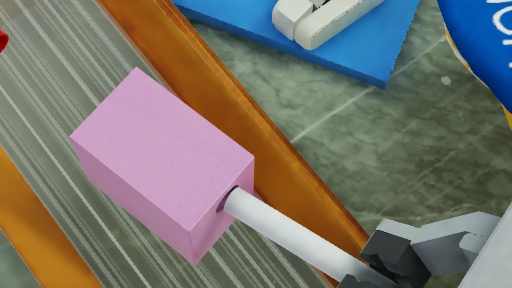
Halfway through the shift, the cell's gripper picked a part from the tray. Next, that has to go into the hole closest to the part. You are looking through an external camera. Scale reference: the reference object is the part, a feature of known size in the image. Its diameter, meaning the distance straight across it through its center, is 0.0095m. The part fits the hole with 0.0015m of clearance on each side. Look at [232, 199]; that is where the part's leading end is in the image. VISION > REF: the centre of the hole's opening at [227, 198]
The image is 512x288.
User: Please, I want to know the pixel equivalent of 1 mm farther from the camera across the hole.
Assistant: 0.6
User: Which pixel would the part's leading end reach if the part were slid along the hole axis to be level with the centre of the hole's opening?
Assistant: [228, 196]
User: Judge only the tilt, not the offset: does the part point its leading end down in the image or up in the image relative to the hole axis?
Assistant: Down
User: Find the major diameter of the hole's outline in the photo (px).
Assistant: 35
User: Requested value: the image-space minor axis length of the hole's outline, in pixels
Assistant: 8
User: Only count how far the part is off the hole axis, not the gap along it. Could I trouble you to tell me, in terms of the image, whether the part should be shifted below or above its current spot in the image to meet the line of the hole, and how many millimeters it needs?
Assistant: Below, 1 mm
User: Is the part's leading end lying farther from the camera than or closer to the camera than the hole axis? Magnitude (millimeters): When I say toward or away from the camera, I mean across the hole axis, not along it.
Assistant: 1 mm closer
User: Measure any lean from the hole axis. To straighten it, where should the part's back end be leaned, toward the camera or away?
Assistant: It should be leaned away from the camera.
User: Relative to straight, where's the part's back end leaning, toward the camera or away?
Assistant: It's leaning toward the camera.
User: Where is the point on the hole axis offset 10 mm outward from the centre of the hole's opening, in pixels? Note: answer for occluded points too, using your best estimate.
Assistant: [249, 216]
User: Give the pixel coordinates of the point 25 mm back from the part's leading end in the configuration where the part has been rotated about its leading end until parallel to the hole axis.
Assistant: [288, 242]
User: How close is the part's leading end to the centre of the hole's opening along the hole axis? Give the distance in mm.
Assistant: 2 mm
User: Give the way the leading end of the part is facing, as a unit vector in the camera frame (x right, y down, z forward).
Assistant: [-0.81, -0.48, 0.33]
